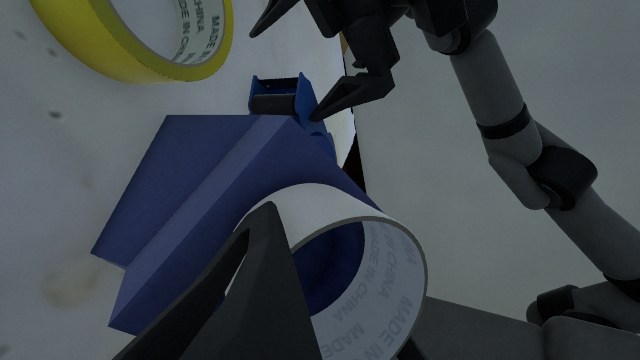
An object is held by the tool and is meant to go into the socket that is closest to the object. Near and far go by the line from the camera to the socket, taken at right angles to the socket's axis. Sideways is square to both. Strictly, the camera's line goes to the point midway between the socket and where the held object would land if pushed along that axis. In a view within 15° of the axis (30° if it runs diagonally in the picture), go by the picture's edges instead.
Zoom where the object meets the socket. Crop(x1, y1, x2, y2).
crop(110, 10, 460, 360)
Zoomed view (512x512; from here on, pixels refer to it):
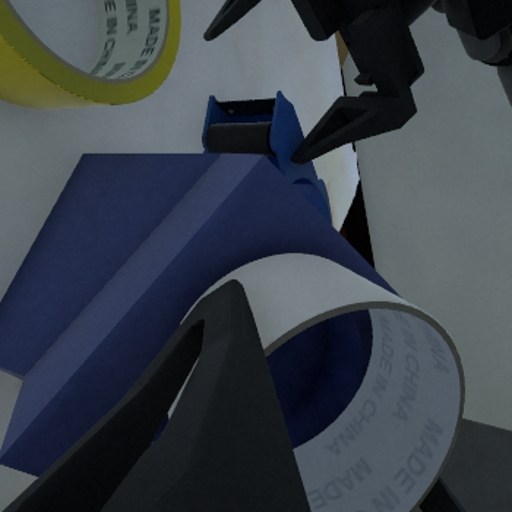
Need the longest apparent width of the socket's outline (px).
238 px
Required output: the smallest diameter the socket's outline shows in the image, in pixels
184 px
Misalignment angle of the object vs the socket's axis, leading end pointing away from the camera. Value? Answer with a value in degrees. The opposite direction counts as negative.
0
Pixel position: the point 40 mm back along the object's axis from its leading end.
(338, 434)
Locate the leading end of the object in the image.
(283, 362)
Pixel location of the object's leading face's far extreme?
(332, 428)
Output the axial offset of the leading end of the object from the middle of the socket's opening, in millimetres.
3.5 mm
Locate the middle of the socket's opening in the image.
(268, 386)
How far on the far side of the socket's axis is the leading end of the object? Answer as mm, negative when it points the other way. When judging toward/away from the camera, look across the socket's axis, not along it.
-6.4
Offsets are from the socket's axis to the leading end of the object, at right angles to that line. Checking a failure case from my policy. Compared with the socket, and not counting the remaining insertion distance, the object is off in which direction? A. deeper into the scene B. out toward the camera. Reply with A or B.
B
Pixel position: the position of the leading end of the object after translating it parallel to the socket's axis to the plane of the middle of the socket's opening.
(279, 358)
